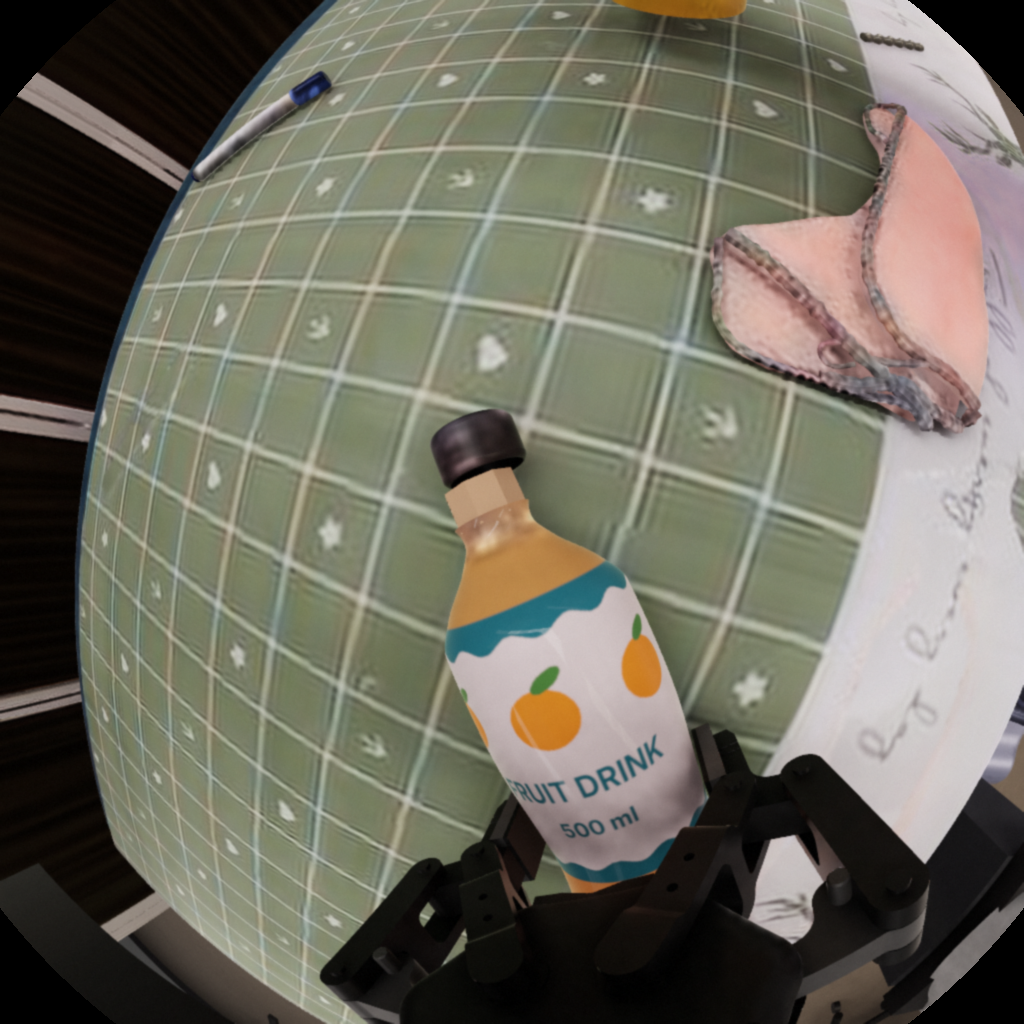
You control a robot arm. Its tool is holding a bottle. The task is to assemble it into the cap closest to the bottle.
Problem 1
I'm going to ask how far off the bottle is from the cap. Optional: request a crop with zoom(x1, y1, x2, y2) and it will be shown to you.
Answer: zoom(280, 390, 640, 750)
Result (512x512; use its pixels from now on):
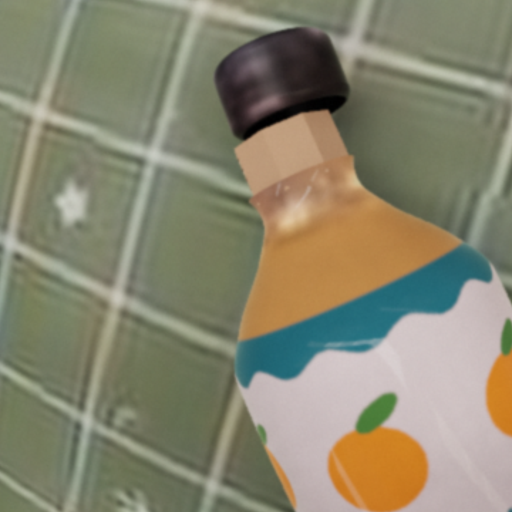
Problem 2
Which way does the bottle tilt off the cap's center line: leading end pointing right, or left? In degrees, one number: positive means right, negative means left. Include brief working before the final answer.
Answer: Leading end at (281,133)
50 mm back along its center line: (368,333)
If it were straight, that would be at (359,337)
The difference has a component of 10.6 px right
At about 4.42 px/mm, that's 10.6 / 4.42 = 2.4 mm
Its back end leans asin(2.4 / 50) = 3° that way, so its leading end points left
So: -3
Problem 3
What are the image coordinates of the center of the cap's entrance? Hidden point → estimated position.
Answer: (294,118)
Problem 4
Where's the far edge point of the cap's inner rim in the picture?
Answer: (297,128)
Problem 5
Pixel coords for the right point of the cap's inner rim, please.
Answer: (346,98)
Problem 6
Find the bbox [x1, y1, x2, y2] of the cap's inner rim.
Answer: [242, 94, 346, 140]
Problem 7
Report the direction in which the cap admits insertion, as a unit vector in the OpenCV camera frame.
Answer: [-0.36, -0.93, 0.11]
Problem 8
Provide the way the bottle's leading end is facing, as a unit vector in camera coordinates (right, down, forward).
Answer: [-0.40, -0.91, 0.12]
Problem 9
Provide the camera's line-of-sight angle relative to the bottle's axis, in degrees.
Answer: 78
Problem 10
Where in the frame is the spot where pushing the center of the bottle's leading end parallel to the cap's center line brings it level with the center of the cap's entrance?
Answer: (277,123)
